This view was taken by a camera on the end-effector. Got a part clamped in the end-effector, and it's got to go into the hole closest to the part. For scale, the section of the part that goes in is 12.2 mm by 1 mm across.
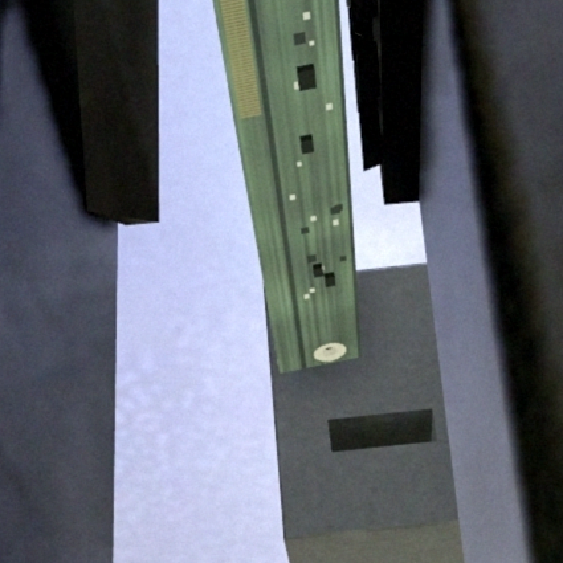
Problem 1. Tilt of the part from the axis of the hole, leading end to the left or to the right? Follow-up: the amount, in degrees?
0°

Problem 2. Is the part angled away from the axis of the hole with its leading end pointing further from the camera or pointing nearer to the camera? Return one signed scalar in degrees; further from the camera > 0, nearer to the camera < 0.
0

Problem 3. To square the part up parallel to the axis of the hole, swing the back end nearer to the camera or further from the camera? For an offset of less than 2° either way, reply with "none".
none

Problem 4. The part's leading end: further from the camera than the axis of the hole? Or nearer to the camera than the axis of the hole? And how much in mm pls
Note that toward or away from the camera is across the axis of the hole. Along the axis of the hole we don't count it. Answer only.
0.4 mm further

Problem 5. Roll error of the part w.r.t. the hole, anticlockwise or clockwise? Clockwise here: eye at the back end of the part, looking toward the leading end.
Anticlockwise

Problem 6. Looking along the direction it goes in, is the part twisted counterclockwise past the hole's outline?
Yes.

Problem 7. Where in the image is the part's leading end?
[319, 362]

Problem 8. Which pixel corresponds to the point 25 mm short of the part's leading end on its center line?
[308, 270]

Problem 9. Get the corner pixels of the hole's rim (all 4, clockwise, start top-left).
[327, 419], [432, 408], [437, 441], [330, 452]

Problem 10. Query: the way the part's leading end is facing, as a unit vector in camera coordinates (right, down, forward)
[0.11, 0.49, 0.86]

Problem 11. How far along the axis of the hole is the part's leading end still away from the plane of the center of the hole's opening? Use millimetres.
23.6 mm

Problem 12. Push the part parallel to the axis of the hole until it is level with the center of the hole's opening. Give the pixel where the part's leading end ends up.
[329, 432]
